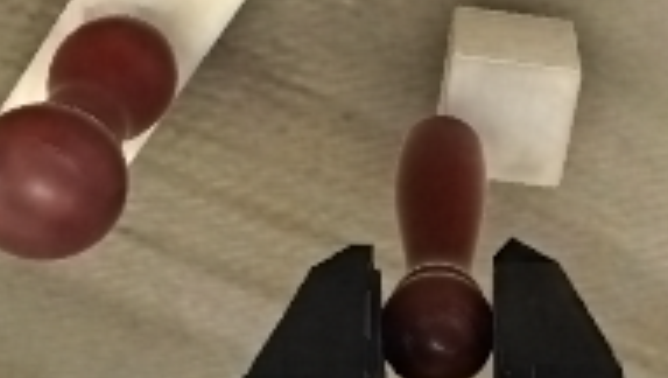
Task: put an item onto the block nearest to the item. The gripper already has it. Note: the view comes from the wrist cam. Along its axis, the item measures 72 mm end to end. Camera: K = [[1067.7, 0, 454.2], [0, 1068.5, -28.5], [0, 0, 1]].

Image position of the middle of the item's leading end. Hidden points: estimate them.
[441, 151]

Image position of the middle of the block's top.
[506, 124]

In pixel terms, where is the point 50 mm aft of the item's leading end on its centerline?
[438, 282]

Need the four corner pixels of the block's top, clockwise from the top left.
[451, 55], [583, 72], [559, 190], [433, 175]

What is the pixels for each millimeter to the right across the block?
4.6

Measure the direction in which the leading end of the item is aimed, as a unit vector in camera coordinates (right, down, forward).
[0.00, -0.29, 0.96]

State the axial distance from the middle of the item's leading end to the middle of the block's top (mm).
2.2 mm

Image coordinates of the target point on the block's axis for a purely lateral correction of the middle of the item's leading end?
[507, 129]

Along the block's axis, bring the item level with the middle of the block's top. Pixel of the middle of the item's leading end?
[441, 146]

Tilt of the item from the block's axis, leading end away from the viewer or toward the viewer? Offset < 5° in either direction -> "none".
none

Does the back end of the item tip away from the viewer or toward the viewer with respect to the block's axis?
toward

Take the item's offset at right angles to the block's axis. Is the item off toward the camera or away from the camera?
away from the camera

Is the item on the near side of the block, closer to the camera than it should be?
No

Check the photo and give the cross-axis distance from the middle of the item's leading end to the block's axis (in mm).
15.1 mm
